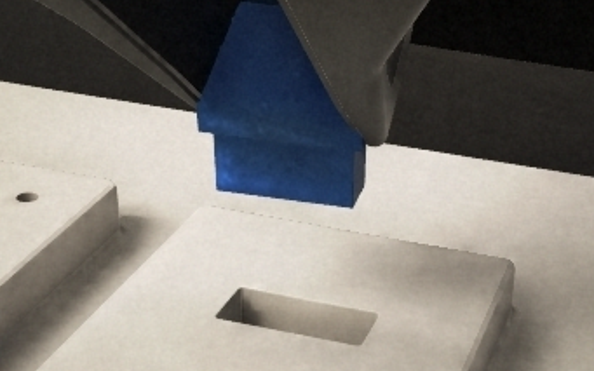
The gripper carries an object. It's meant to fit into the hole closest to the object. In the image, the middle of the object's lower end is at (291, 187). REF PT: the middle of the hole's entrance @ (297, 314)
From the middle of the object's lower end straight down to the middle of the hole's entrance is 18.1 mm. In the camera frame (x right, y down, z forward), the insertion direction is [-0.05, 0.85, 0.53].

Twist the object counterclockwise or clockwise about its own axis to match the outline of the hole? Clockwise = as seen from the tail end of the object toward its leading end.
Clockwise
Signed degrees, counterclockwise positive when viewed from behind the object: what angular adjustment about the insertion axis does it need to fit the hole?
-5.3
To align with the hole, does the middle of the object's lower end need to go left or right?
Right
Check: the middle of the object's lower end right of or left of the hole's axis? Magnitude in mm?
Left, 0.6 mm
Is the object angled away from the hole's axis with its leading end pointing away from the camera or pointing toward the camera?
Away
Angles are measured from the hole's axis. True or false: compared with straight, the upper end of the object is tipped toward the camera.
True
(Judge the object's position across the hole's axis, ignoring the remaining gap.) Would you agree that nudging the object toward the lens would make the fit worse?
No
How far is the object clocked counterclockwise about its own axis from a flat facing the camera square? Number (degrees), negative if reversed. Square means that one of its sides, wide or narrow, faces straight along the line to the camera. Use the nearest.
-15.9
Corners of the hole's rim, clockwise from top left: (239, 286), (380, 312), (360, 345), (214, 317)
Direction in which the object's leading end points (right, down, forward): [-0.05, 0.83, 0.56]
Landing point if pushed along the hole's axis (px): (293, 308)
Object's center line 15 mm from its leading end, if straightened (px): (289, 76)
